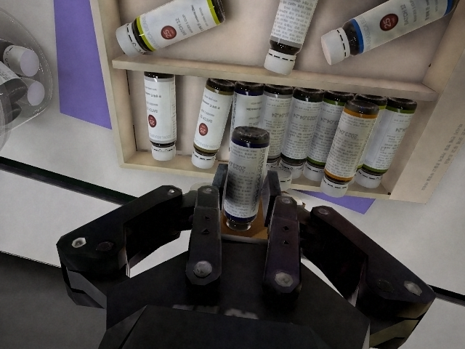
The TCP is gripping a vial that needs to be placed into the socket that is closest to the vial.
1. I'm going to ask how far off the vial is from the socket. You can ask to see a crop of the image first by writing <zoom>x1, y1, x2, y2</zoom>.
<zoom>100, 30, 330, 260</zoom>
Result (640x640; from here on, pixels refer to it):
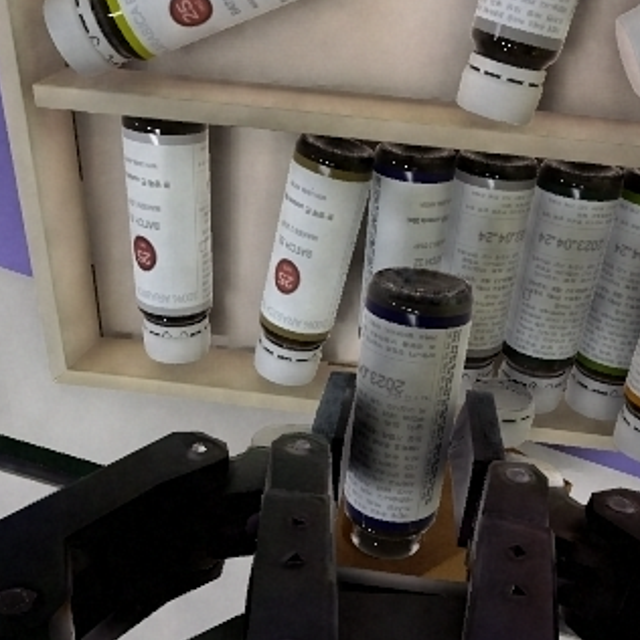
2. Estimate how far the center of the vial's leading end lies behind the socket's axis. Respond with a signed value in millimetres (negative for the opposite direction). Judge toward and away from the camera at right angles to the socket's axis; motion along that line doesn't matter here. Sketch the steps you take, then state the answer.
Leading end at (386, 536), socket at (383, 528)
Gap along the axis ≈ 11.5 mm
Pushed straight in, it lands at (381, 568)
Its miss has a component of 39.2 px toward the viewer
Scale that way ≈ 2.48 px/mm
Offset = 39.2 / 2.48 = 15.8 mm
Answer: -15.8
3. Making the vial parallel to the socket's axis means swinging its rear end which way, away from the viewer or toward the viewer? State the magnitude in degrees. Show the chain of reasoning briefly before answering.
If it were straight, the vial would be seen about 48° from end-on
It's seen about 53° from end-on
Its rear end leans 53 - 48 = 5° away from the viewer, so its leading end points toward the viewer
Answer: toward, 5 degrees
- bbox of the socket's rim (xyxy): [340, 501, 425, 559]
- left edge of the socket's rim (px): (340, 522)
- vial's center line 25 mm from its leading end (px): (397, 456)
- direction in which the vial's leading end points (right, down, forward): [-0.10, 0.89, 0.45]
